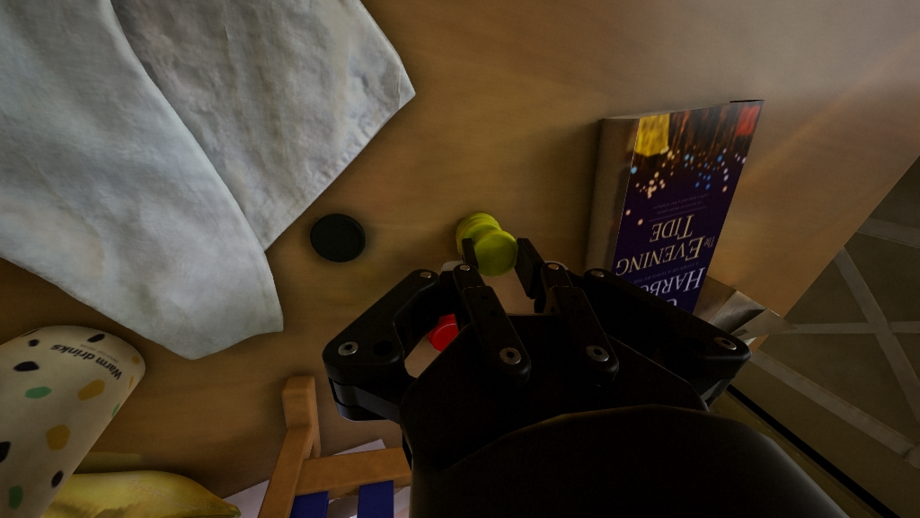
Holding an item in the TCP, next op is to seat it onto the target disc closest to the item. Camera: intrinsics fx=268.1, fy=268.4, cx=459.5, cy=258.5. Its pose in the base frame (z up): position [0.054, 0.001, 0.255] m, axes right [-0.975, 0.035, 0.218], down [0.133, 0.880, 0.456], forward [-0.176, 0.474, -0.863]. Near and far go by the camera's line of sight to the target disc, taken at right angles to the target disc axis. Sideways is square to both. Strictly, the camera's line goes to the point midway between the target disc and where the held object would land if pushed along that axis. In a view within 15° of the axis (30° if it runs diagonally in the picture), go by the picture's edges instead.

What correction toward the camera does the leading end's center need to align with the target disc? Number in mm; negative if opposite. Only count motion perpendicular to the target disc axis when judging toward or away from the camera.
5

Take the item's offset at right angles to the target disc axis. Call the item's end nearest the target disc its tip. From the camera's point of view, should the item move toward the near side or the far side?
Toward the near side.

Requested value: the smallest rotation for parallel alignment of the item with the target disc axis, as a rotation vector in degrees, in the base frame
[0, -10, 0]

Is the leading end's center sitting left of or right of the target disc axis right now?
right

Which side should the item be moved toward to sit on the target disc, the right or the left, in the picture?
left

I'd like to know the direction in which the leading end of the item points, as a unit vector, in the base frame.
[-0.18, -0.01, -0.98]

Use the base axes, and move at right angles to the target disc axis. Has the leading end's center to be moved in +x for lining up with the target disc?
yes
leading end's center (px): [493, 252]
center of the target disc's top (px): [482, 246]
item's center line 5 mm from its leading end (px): [494, 255]
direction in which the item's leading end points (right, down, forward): [-0.04, -0.48, 0.88]
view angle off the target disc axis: 30.4°
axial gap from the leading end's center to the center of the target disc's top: 6 mm
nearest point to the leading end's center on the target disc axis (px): [485, 249]
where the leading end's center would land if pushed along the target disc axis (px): [490, 248]
